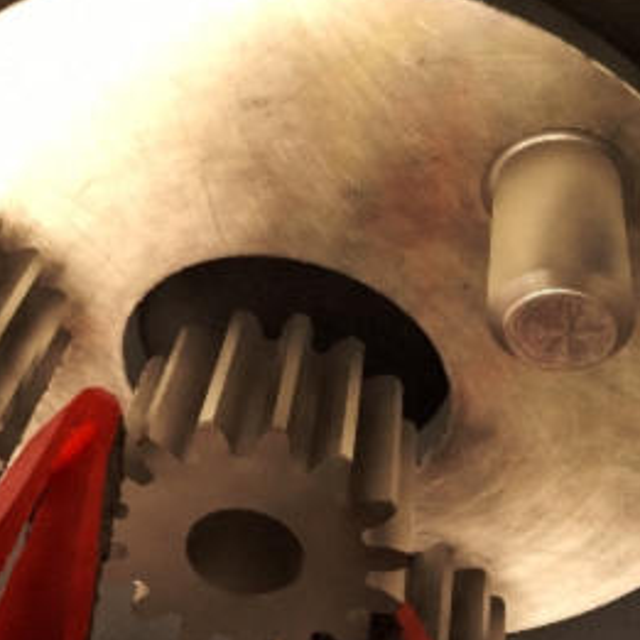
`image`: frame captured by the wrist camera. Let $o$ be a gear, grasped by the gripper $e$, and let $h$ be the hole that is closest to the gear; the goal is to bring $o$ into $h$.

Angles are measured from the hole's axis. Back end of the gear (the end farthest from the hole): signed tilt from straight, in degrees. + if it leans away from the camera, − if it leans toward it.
-10°
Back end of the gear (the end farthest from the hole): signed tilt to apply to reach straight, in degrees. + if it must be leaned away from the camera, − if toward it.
10°
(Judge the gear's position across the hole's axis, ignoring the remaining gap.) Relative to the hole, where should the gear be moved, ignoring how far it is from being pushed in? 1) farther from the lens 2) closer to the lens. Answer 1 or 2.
2
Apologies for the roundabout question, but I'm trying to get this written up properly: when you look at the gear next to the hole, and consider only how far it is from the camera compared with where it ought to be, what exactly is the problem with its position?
It's too far from the camera
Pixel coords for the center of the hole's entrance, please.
(281, 386)
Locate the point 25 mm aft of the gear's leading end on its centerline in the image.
(245, 551)
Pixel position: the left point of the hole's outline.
(122, 341)
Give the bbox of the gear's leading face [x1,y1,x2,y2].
[137, 308, 416, 532]
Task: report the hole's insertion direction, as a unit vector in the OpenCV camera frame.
[0.22, -0.60, 0.77]
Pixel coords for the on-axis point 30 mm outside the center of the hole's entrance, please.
(236, 553)
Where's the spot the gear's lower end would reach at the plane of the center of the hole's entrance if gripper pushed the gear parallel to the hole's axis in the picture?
(280, 400)
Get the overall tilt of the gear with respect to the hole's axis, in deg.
10 degrees
